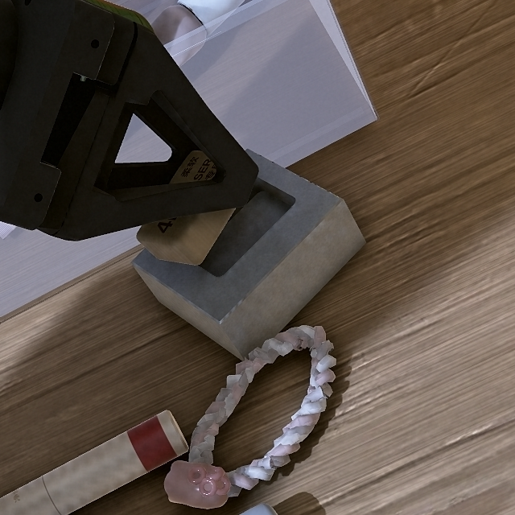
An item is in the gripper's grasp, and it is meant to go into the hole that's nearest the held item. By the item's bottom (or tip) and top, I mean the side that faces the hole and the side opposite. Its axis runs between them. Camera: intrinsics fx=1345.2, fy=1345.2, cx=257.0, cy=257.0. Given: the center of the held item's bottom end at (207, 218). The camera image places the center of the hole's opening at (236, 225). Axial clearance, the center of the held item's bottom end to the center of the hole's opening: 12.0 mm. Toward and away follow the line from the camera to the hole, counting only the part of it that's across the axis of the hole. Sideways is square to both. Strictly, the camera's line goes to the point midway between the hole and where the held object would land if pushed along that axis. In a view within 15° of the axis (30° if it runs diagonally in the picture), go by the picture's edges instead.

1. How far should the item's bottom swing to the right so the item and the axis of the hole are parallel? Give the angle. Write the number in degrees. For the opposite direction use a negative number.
-11

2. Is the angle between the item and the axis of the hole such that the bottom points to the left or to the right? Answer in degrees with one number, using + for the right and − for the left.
11

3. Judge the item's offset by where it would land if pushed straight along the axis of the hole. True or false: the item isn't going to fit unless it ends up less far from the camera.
False

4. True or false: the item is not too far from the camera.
True

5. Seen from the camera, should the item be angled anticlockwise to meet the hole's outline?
No

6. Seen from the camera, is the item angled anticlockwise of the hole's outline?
Yes

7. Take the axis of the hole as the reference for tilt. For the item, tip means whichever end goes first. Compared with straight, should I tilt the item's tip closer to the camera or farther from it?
Farther from the camera.

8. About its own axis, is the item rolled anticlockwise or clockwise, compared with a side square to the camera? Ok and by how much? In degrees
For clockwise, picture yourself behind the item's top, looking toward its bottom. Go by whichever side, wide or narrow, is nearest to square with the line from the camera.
Anticlockwise, 23°
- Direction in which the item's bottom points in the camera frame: [0.58, 0.58, 0.58]
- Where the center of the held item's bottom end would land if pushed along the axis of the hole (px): (221, 240)
